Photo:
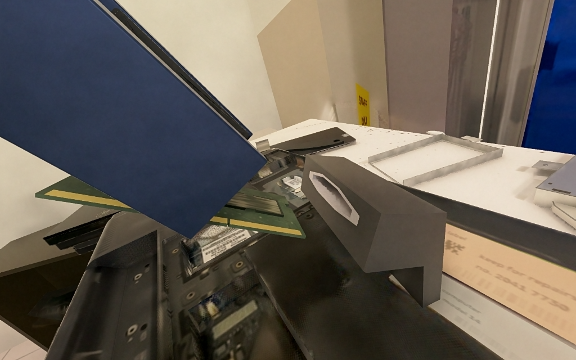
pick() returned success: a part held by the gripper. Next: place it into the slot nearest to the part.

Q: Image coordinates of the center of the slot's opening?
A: (328,191)
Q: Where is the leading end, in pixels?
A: (293,214)
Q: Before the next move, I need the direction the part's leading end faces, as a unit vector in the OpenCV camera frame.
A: [0.91, 0.23, 0.34]
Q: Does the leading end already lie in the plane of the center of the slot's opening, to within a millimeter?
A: no
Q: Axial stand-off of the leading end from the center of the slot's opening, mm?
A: 13 mm
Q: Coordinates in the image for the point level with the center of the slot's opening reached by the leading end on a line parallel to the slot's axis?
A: (324,213)
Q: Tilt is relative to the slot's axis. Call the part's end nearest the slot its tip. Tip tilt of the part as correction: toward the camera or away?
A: As correction, the tip should be tilted 5° toward the camera.
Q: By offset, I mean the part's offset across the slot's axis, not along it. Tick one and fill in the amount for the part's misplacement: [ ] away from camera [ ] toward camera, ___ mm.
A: Away from camera, 4 mm
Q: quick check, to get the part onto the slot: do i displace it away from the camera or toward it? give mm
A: toward the camera, 4 mm
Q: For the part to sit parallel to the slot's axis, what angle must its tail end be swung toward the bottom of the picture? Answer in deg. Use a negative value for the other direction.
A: 11
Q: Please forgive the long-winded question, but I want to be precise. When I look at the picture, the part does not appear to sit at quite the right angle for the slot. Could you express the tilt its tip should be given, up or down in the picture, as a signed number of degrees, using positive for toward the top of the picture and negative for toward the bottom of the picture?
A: +11°
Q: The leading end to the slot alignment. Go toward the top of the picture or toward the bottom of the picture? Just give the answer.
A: up
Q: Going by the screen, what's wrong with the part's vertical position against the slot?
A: It's low
